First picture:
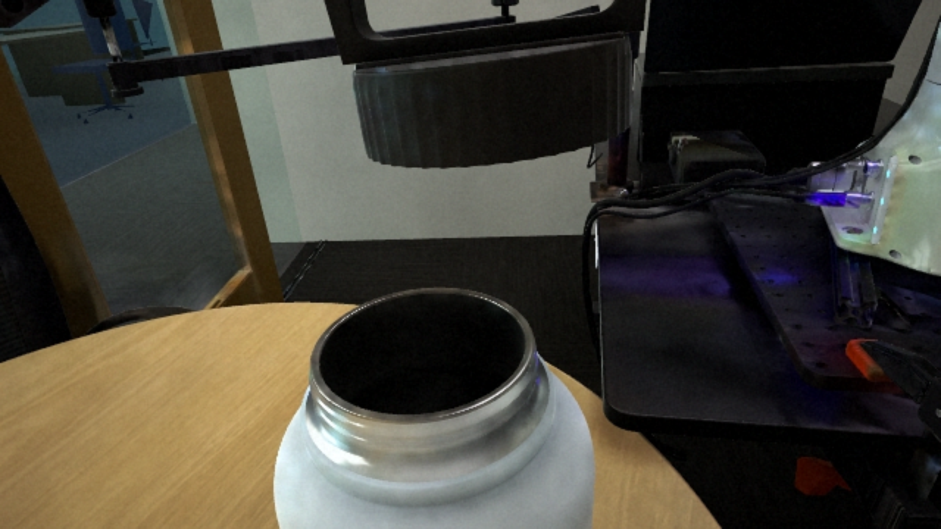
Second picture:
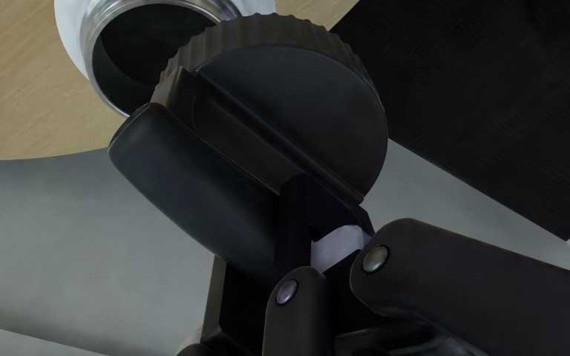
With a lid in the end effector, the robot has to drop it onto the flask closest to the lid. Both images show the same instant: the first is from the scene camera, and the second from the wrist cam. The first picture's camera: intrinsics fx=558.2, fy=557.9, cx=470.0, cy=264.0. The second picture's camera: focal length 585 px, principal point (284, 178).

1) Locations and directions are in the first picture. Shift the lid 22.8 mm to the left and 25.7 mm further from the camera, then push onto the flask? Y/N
No. That move goes the wrong way. Swing the lid's back end 3° to the right and 4° nearer to the camera, pivoting on its leading end. Shift the lid 22.8 mm to the left and 25.7 mm nearer to the camera. Then guide it straight on.
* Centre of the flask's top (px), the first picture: (423, 341)
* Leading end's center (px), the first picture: (496, 135)
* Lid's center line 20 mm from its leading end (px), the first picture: (487, 54)
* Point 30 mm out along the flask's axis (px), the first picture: (411, 237)
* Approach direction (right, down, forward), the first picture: [0.06, 0.89, 0.46]
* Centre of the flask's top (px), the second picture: (166, 70)
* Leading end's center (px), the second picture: (264, 117)
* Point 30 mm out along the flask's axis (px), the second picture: (163, 119)
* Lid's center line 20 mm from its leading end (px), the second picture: (269, 154)
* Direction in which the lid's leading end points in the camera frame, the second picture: [-0.10, -0.61, 0.78]
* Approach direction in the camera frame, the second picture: [-0.12, -0.68, 0.72]
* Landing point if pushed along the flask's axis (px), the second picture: (253, 41)
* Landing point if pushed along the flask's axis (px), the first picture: (501, 286)
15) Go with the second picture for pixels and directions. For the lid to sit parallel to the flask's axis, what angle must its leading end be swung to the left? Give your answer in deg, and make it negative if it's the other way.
1
